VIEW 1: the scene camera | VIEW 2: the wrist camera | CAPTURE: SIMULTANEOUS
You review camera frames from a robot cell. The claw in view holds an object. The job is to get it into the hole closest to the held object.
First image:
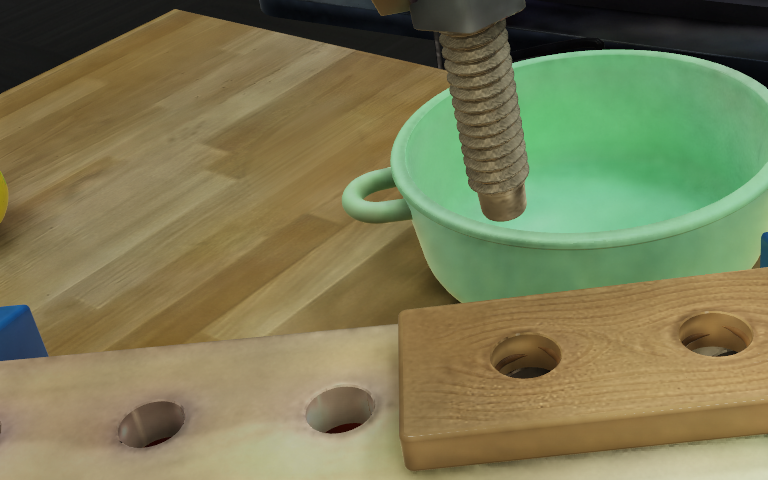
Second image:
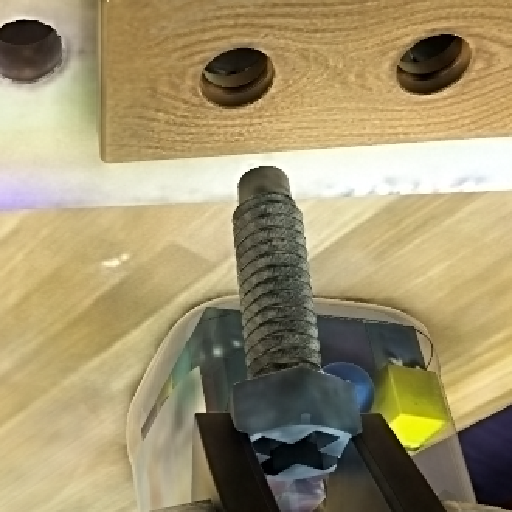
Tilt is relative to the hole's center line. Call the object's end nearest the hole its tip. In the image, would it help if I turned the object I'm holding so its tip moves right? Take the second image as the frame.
No
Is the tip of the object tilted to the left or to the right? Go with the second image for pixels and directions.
The tip is tilted to the right.
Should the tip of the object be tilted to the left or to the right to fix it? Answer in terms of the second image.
The tip should be tilted to the left.
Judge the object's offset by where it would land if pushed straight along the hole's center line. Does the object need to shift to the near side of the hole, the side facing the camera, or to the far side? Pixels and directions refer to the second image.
far
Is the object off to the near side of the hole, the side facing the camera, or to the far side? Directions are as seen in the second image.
near
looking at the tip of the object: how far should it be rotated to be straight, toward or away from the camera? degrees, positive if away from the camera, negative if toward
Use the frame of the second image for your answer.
+3°
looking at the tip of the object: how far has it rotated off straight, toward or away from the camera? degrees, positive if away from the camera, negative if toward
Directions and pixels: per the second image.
-3°
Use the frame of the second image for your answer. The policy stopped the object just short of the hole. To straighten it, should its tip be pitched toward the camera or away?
Its tip should be pitched away from the camera.
